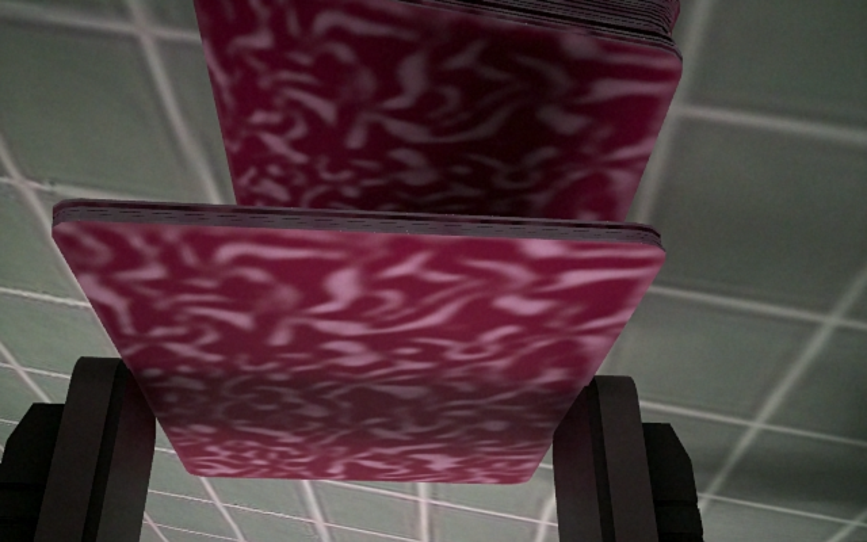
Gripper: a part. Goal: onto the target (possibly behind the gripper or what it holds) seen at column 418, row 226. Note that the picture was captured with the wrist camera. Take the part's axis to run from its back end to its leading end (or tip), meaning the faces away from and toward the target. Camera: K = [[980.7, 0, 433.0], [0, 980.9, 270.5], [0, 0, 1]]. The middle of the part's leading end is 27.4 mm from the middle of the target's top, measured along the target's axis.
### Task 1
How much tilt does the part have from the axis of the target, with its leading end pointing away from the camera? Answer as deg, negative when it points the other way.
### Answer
-3
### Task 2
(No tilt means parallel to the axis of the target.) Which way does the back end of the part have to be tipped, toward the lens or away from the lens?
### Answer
Toward the lens
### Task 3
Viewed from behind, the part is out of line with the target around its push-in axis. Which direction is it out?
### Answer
Clockwise
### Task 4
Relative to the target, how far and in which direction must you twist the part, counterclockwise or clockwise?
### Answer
Twist it 2° counterclockwise.
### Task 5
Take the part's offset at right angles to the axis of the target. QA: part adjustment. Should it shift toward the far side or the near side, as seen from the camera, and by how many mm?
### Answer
Far side, 3 mm
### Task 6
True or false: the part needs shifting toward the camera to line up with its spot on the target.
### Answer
False
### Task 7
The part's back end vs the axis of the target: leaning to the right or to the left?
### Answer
right
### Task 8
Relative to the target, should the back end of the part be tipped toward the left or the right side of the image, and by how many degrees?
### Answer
Toward the left side, 11 degrees
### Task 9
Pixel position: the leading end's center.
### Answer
x=358, y=377
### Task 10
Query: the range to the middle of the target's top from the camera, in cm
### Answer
14.6 cm
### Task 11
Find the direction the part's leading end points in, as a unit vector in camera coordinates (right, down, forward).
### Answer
[0.01, -0.89, 0.45]
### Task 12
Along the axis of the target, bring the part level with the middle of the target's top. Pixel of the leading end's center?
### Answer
x=402, y=209
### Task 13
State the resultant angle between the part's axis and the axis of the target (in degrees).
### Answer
12 deg
